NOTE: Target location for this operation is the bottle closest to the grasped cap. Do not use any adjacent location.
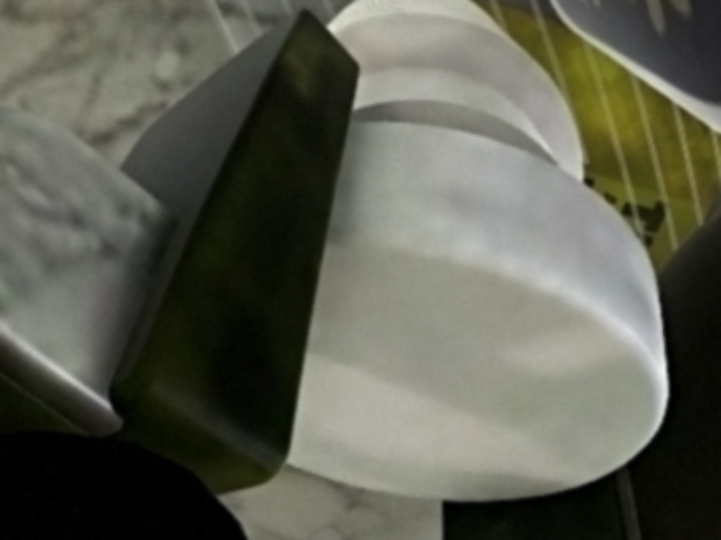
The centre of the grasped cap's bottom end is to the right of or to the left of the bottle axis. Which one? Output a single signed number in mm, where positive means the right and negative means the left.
-0.2
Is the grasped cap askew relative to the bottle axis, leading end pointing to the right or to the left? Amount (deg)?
right, 10°
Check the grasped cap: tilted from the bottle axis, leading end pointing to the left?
no
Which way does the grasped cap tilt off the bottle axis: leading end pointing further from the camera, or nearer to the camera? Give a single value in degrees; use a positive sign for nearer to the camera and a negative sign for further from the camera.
20
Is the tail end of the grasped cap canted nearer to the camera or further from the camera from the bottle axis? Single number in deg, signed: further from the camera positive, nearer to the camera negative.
20
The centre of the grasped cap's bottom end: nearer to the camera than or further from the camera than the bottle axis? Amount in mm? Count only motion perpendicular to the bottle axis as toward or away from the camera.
nearer, 1.9 mm
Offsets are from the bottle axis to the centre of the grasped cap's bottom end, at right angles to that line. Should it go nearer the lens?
No
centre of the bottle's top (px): [416, 272]
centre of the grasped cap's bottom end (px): [414, 312]
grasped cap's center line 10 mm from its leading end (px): [395, 402]
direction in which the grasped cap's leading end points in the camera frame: [0.20, -0.69, 0.70]
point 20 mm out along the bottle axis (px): [416, 388]
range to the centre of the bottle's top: 7.1 cm
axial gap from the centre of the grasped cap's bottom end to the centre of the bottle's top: 11.0 mm
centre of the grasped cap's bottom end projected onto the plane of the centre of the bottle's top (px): [414, 257]
